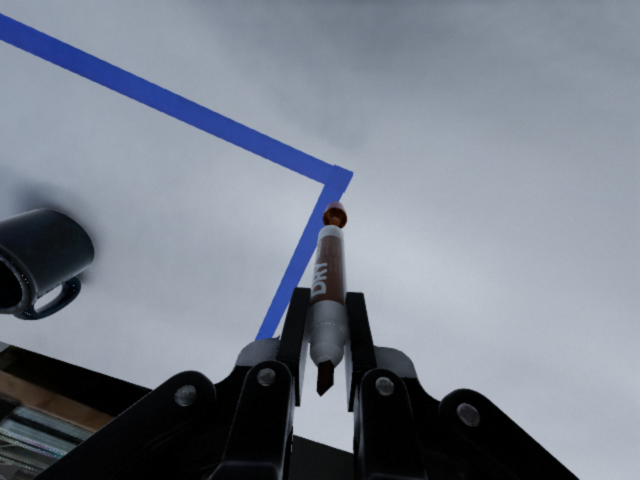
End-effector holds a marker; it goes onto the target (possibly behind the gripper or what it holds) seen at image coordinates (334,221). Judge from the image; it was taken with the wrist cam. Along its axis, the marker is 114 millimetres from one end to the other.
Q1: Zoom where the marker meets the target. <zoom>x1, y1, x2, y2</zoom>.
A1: <zoom>270, 200, 370, 300</zoom>
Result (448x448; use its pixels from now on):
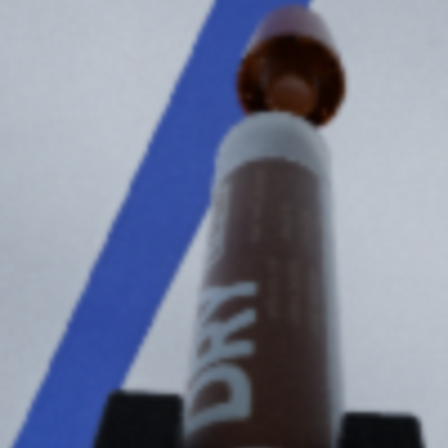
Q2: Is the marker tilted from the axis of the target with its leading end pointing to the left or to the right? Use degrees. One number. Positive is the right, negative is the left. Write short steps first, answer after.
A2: Leading end at (274, 163)
50 mm back along its center line: (267, 340)
If it were straight, that would be at (260, 345)
The difference has a component of 6.2 px to the right
At about 8.57 px/mm, that's 6.2 / 8.57 = 0.7 mm
Its rear end leans asin(0.7 / 50) = 1° that way, so its leading end points to the left
Final answer: -1
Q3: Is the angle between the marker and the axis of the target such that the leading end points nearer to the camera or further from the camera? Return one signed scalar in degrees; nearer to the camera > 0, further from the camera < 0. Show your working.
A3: If it were straight, the marker would be seen about 25° from end-on
It's seen about 24° from end-on
Its rear end leans 25 - 24 = 1° nearer to the camera, so its leading end points further from the camera
Final answer: -1
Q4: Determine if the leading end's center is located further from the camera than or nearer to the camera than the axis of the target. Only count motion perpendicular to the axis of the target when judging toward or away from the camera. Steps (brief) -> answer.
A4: Leading end at (274, 163), target at (290, 97)
Gap along the axis ≈ 19.3 mm
Pushed straight on, it lands at (277, 115)
Its miss has a component of 18.0 px further from the camera
Scale that way ≈ 5.48 px/mm
Offset = 18.0 / 5.48 = 3.3 mm
Final answer: further
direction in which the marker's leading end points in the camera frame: [0.05, -0.42, 0.90]
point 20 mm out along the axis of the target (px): (287, 146)
